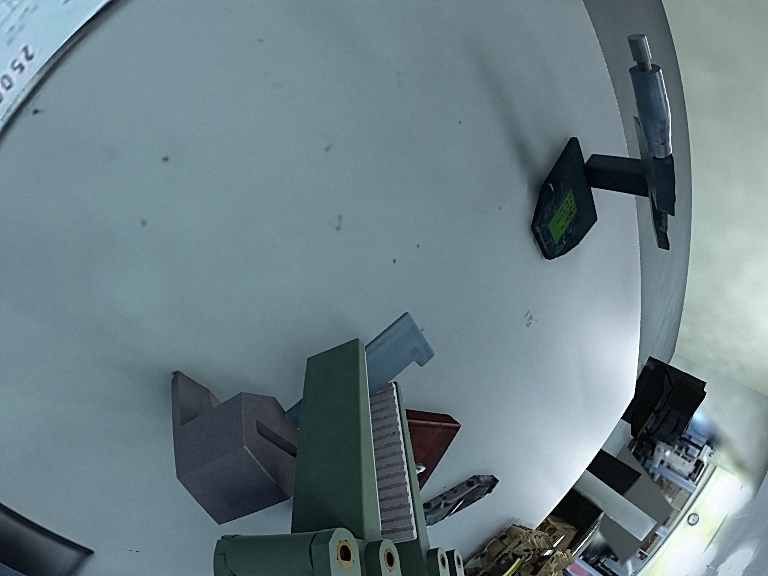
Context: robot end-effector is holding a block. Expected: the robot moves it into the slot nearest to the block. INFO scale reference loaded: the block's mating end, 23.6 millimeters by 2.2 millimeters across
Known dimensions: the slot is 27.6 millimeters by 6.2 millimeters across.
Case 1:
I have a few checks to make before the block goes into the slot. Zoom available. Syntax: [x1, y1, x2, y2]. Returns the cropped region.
[190, 210, 520, 540]
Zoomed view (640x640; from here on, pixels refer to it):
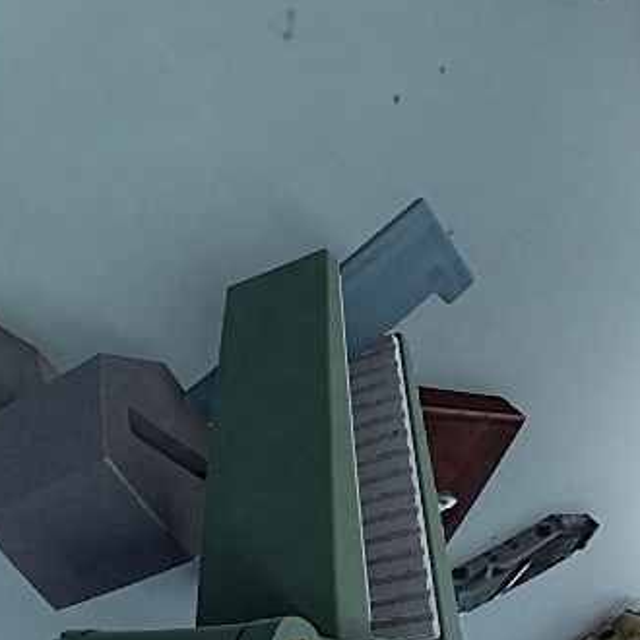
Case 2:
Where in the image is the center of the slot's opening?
(176, 451)
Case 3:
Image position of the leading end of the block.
(212, 424)
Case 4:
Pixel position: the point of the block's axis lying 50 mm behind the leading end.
(396, 283)
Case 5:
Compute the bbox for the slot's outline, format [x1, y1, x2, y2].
[127, 404, 220, 490]
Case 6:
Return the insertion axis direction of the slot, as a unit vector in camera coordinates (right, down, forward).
[-0.86, 0.51, 0.00]
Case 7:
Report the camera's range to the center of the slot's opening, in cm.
13.2 cm
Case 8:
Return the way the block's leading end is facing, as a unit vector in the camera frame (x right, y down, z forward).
[-0.78, 0.61, -0.16]
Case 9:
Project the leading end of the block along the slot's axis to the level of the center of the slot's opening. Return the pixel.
(208, 427)
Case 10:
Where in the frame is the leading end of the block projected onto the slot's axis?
(181, 448)
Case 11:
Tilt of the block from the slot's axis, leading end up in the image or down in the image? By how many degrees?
Down, 9 degrees
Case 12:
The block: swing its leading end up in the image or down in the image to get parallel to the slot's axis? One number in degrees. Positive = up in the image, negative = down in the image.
9
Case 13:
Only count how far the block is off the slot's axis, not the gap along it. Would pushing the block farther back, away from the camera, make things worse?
Yes
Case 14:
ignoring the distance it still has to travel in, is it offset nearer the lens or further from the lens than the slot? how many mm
further from the lens, 18.9 mm
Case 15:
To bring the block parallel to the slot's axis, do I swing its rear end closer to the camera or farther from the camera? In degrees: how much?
Closer, 7 degrees
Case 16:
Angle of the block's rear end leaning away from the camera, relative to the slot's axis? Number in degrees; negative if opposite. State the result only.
7
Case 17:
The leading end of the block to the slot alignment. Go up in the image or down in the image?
Down
